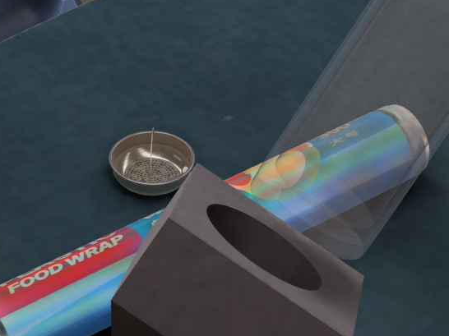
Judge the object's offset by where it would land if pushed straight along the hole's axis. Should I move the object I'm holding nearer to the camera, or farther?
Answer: I should move it farther.

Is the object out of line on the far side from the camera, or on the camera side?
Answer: On the camera side, 5.4 mm.

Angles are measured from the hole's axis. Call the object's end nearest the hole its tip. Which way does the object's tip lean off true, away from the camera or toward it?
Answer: Away

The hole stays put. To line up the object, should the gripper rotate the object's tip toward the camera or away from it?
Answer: Rotate the tip 4° toward the camera.

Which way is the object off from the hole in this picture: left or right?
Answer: right

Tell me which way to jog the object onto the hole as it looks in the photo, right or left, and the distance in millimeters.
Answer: Left, 8.9 millimeters

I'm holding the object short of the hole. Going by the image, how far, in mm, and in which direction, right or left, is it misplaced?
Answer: 8.9 mm, right
